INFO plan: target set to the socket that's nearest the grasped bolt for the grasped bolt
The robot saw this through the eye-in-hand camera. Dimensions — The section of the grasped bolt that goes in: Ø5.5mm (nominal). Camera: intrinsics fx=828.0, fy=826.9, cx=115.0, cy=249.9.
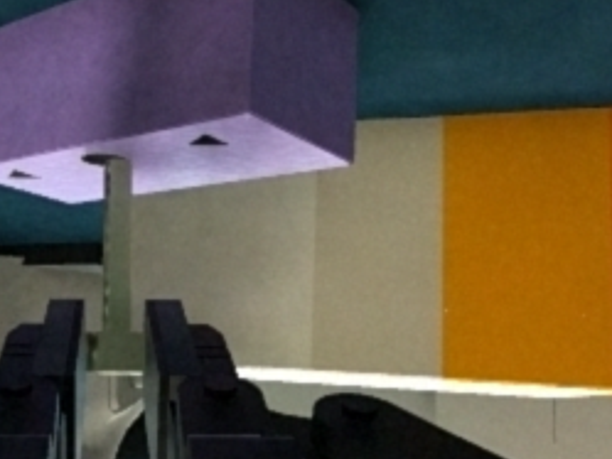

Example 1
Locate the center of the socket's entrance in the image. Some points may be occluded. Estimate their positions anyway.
(104, 160)
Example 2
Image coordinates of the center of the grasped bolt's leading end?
(118, 161)
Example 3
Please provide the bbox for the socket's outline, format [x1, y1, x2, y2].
[81, 153, 128, 166]
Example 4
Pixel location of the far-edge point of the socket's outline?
(104, 166)
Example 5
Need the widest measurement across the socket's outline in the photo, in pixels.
47
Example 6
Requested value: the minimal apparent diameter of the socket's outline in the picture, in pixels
12
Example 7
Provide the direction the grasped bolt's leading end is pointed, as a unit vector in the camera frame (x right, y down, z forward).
[0.01, -0.98, 0.19]
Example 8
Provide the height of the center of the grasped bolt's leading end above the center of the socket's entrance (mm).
0.9
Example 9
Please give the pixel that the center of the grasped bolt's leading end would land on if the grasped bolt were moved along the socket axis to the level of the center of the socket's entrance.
(118, 157)
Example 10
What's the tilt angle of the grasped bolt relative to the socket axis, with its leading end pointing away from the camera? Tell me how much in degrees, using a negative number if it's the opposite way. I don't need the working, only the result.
2
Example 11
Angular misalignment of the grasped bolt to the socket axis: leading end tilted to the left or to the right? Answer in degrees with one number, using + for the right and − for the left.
-3
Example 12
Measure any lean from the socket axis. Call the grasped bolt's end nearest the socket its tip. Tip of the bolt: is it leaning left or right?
Left.
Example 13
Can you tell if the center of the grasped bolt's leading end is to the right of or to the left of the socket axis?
Right
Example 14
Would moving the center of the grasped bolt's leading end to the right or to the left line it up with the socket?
Left
